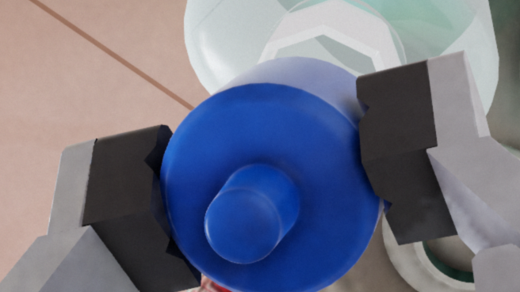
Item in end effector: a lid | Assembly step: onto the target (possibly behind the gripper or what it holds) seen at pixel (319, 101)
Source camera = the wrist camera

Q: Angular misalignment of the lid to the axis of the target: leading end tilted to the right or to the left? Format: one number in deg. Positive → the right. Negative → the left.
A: 5
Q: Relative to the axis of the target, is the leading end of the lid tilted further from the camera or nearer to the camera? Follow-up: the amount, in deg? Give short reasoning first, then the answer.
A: If it were straight, the lid would be seen about 20° from end-on
It's seen about 17° from end-on
Its rear end leans 20 - 17 = 3° nearer to the camera, so its leading end points further from the camera
So: Further, 3 degrees
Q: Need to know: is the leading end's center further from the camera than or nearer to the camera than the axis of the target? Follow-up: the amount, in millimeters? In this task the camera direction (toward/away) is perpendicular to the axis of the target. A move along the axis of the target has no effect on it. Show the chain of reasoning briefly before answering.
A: Leading end at (299, 151), target at (319, 101)
Gap along the axis ≈ 6.6 mm
Pushed straight on, it lands at (304, 138)
Its miss has a component of 40.2 px further from the camera
Scale that way ≈ 6.23 px/mm
Offset = 40.2 / 6.23 = 6.5 mm
So: Further, 6.5 mm
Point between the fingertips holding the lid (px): (276, 122)
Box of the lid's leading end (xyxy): [205, 55, 396, 245]
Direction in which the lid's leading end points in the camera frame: [0.19, -0.19, 0.96]
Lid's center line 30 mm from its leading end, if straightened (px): (269, 228)
